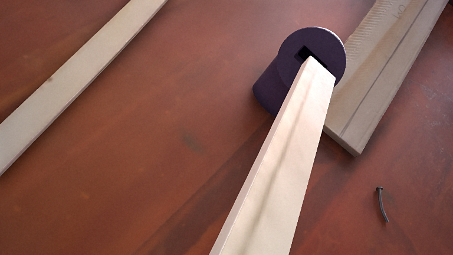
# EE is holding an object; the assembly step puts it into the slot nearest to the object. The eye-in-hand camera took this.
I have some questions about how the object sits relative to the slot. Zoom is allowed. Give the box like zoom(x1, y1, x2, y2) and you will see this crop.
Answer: zoom(280, 20, 380, 120)
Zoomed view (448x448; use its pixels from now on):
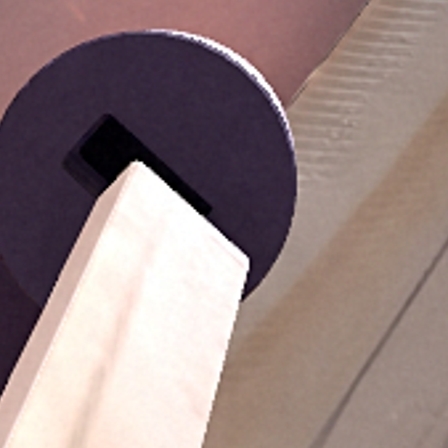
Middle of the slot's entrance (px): [137, 188]
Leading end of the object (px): [173, 230]
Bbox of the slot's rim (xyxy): [56, 109, 219, 267]
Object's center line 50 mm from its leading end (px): [102, 422]
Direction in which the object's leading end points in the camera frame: [0.29, -0.40, 0.87]
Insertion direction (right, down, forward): [0.24, -0.21, 0.95]
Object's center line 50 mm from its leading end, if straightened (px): [140, 293]
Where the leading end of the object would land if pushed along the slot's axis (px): [184, 210]
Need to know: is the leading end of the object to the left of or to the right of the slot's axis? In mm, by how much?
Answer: Right, 5.1 mm
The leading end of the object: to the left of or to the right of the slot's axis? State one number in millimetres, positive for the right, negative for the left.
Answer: 5.1
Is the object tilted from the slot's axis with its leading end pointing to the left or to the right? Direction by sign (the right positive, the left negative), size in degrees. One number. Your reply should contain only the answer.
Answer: 3
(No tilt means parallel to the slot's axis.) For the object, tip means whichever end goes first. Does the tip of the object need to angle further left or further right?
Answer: Further left
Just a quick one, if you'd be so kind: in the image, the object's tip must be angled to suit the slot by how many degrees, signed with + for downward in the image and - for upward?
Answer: +12°
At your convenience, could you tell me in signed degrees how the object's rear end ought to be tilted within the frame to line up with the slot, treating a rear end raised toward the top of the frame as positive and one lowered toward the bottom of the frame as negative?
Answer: +12°
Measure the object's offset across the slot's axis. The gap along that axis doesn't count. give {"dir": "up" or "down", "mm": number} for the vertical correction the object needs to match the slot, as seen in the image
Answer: {"dir": "up", "mm": 2.2}
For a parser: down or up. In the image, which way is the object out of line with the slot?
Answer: down
